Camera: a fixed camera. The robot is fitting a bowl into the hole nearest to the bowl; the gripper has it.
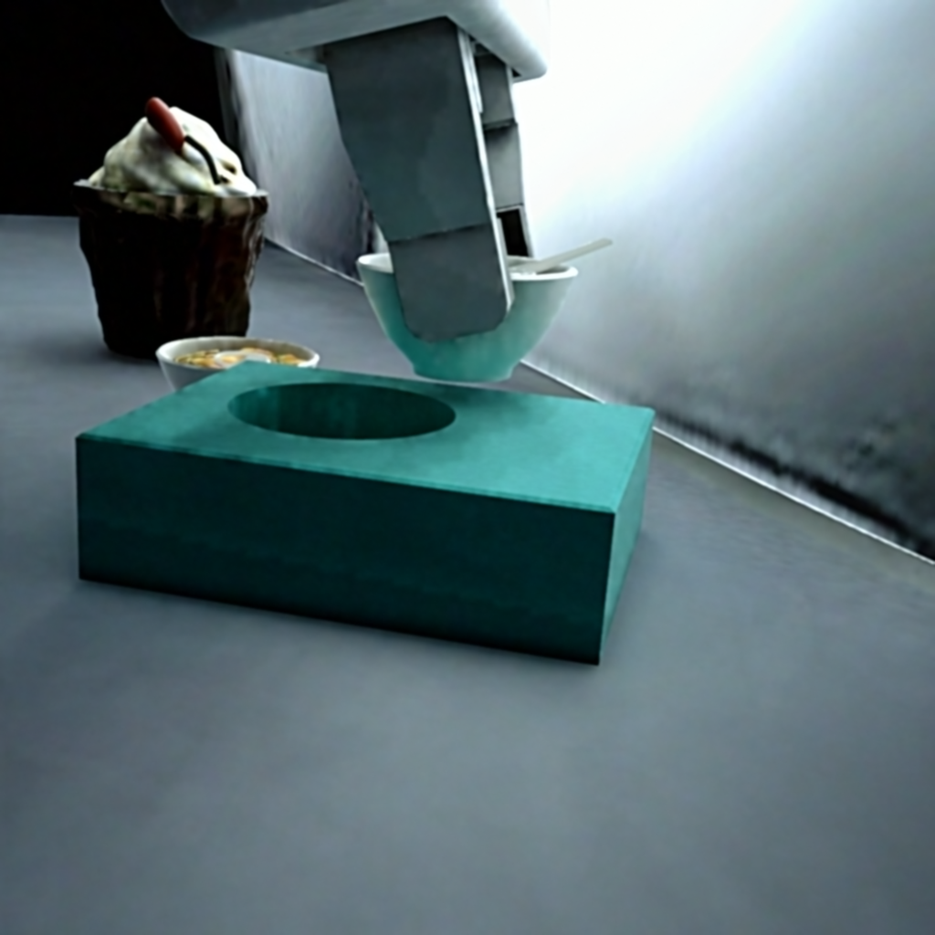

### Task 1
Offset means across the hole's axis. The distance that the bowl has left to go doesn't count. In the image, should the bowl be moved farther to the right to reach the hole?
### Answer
No
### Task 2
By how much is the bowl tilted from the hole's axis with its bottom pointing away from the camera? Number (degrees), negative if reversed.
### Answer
-1
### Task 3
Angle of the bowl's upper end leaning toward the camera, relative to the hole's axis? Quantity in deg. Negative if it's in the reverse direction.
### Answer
-1
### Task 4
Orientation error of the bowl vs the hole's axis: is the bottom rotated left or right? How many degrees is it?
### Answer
Right, 1 deg
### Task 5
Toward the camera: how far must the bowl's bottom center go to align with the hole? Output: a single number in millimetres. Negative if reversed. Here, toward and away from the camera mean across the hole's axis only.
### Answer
+17
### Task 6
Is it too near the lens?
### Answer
No
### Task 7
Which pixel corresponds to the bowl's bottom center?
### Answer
(462, 373)
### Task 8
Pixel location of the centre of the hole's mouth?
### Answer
(342, 408)
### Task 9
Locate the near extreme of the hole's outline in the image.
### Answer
(335, 439)
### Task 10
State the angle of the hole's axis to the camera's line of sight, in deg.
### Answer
76 deg
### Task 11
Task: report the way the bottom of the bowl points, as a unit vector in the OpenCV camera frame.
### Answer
[-0.04, 0.96, 0.27]
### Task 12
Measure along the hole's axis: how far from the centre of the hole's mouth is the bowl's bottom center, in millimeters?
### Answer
4 mm
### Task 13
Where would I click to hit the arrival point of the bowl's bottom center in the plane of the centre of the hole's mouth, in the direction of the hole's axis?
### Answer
(460, 395)
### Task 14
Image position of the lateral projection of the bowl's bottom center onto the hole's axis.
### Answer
(343, 385)
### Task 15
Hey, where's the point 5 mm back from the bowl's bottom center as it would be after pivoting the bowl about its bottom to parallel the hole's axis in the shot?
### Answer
(463, 348)
